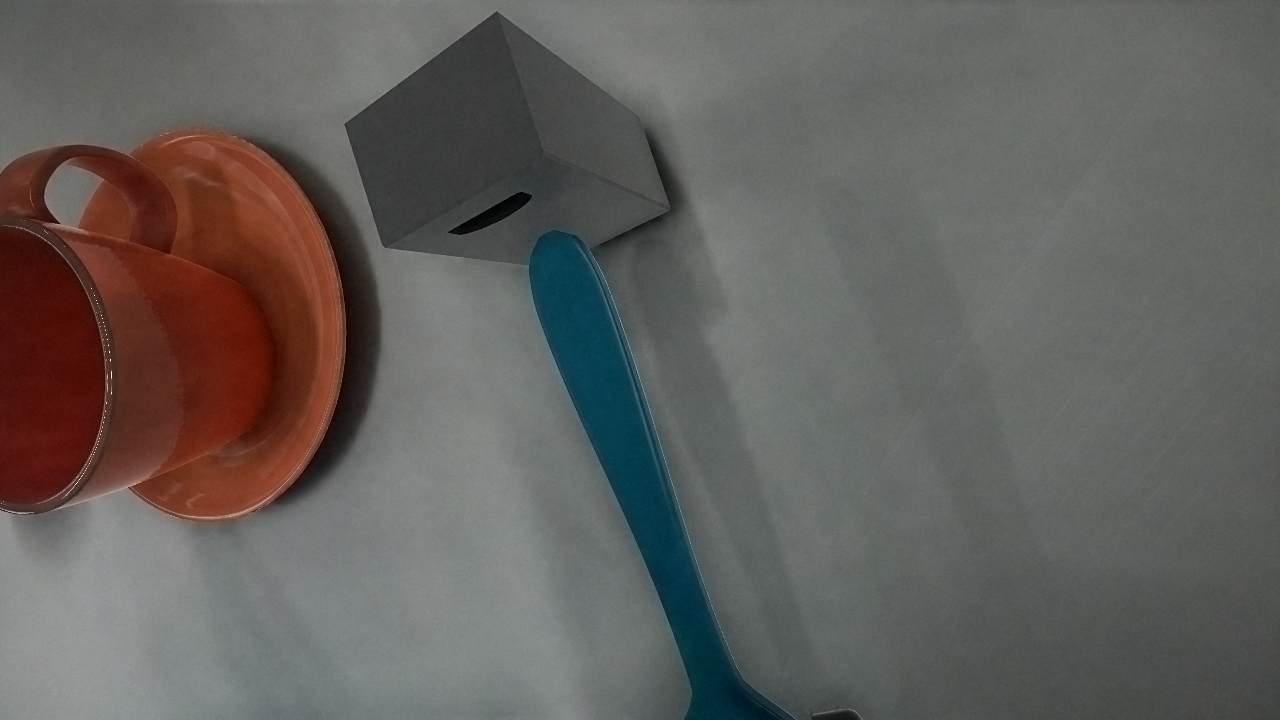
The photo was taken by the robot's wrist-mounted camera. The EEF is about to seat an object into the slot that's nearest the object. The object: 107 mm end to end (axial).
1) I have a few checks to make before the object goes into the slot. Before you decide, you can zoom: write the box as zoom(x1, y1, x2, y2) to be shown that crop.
zoom(300, 100, 700, 500)
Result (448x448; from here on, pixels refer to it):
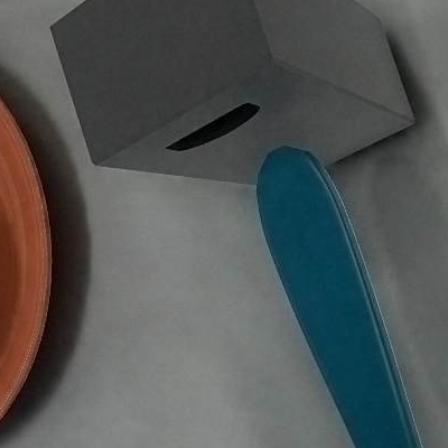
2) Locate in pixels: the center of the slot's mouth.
x=217, y=129
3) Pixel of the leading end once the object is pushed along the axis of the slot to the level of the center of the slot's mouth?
x=269, y=122
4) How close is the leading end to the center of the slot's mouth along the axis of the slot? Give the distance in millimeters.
4 mm
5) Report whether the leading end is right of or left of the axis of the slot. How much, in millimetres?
Right, 7 mm
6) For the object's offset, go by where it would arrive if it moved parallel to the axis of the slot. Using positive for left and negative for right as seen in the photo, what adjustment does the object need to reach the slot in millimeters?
+7 mm
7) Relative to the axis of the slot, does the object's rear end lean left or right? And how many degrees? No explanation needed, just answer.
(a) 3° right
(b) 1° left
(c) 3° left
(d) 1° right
a
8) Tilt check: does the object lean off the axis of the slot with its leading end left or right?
Left
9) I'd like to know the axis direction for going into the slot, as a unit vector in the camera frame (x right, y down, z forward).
[-0.32, -0.95, 0.06]
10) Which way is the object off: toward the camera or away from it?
Away from the camera, 3 mm.
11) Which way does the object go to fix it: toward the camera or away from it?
Toward the camera, 3 mm.
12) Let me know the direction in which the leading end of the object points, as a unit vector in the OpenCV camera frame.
[-0.37, -0.93, 0.04]
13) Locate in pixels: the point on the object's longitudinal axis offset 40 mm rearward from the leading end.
x=386, y=418
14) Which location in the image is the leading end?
x=278, y=150
